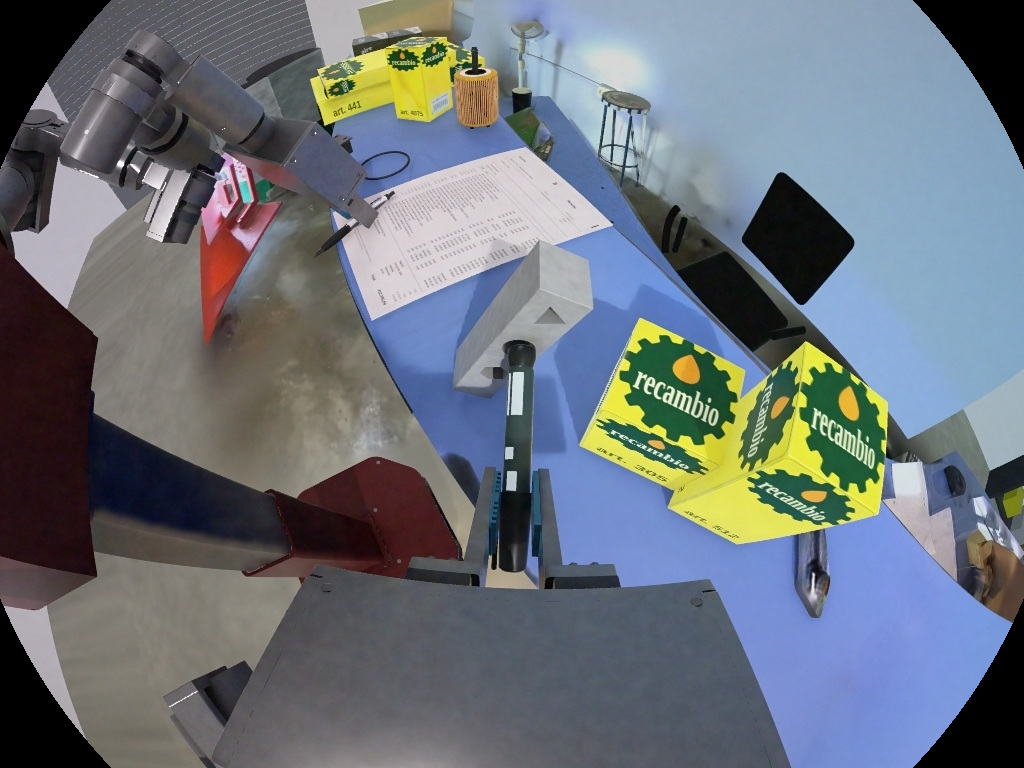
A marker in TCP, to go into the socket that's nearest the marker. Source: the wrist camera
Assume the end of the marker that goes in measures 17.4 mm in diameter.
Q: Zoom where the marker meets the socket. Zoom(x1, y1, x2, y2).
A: zoom(420, 290, 590, 460)
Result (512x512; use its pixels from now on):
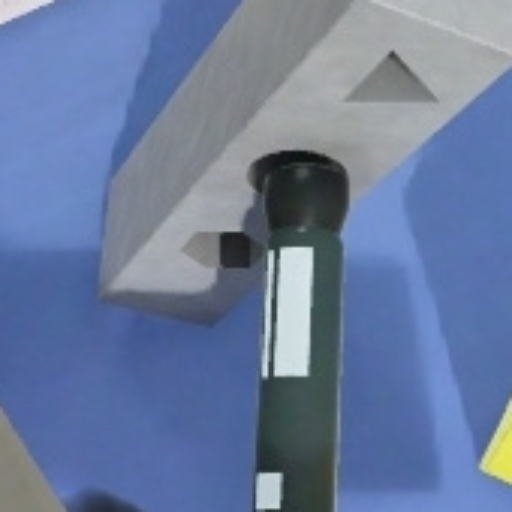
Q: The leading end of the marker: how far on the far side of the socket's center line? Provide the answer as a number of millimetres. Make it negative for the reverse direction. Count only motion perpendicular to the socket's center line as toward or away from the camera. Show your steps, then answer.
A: Leading end at (307, 174), socket at (297, 177)
Gap along the axis ≈ 1.5 mm
Pushed straight in, it lands at (307, 167)
Its miss has a component of 10.0 px closer to the camera
Scale that way ≈ 2.51 px/mm
Offset = 10.0 / 2.51 = 4.0 mm
Answer: -4.0
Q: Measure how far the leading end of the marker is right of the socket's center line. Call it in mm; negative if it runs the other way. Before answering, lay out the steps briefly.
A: Leading end at (307, 174), socket at (297, 177)
Gap along the axis ≈ 1.5 mm
Pushed straight in, it lands at (307, 167)
Its miss has a component of 10.2 px right
Scale that way ≈ 4.83 px/mm
Offset = 10.2 / 4.83 = 2.1 mm
Answer: 2.1
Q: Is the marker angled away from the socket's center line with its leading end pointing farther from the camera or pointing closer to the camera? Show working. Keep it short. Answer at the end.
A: If it were straight, the marker would be seen about 59° from end-on
It's seen about 68° from end-on
Its rear end leans 68 - 59 = 9° farther from the camera, so its leading end points closer to the camera
Answer: Closer
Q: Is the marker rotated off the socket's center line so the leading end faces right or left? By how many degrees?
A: 0 deg
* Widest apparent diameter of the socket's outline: 101 px
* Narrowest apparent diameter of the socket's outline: 52 px
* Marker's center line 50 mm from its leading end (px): (297, 416)
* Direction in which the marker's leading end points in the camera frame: [0.04, -0.96, 0.28]
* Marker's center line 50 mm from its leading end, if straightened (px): (299, 405)
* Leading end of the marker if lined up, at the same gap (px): (297, 183)
